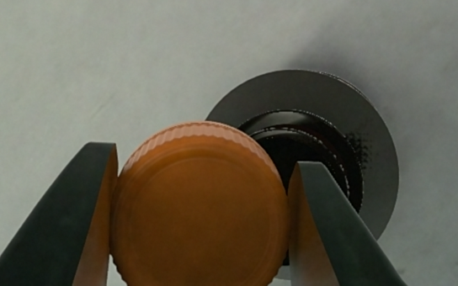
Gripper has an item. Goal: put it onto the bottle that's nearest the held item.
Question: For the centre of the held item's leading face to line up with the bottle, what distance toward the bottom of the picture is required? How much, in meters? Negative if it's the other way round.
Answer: -0.001
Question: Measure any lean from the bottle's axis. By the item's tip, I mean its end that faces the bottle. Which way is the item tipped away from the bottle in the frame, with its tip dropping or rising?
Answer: rising
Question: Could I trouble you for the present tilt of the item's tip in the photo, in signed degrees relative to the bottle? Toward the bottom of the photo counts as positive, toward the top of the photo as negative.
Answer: -3°
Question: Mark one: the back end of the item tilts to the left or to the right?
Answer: right
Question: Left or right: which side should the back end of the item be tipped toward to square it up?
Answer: Left
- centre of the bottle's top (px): [279, 197]
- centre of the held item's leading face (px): [199, 205]
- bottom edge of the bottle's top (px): [280, 266]
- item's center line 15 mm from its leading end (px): [199, 226]
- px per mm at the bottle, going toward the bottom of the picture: 5.8
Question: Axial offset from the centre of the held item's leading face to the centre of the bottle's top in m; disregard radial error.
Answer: Hard to tell when looking along the axis: probably 0.001 to 0.018 m. A side view would settle it.
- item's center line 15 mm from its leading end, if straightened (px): [181, 220]
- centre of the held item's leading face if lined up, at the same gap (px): [277, 201]
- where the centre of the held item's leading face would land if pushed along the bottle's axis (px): [204, 201]
